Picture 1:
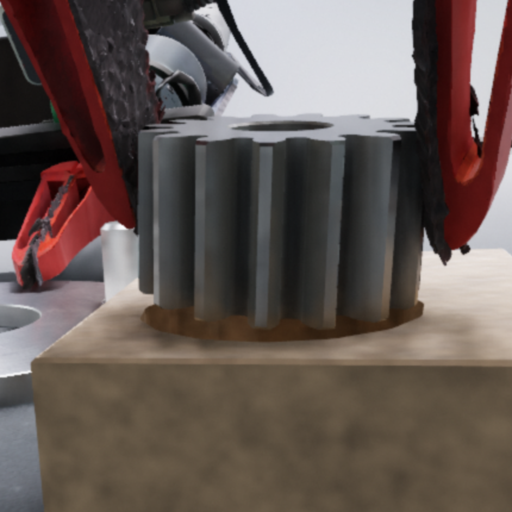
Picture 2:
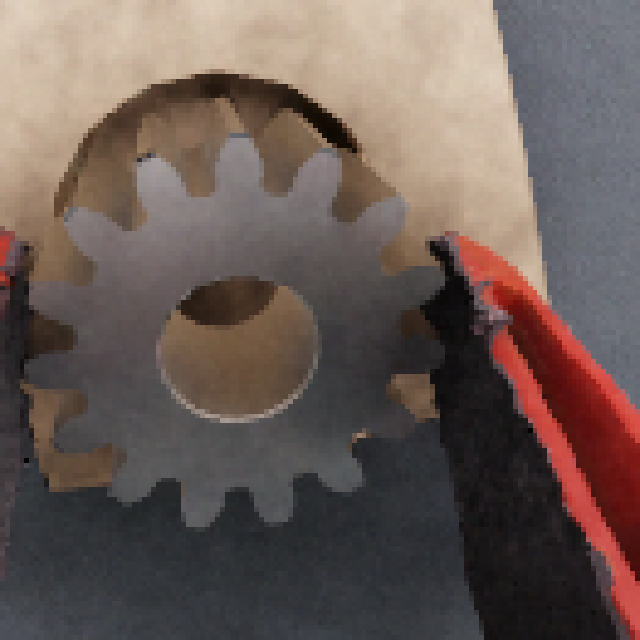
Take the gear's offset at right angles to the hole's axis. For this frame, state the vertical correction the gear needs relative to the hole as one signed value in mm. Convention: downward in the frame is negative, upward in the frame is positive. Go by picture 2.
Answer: +2 mm
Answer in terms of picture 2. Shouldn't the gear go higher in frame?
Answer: Yes
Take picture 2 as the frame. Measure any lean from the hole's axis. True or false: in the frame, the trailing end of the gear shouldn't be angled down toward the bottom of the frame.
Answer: True
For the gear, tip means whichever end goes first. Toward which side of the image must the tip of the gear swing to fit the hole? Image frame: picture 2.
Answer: Right
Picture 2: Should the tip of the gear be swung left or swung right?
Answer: It should be swung right.
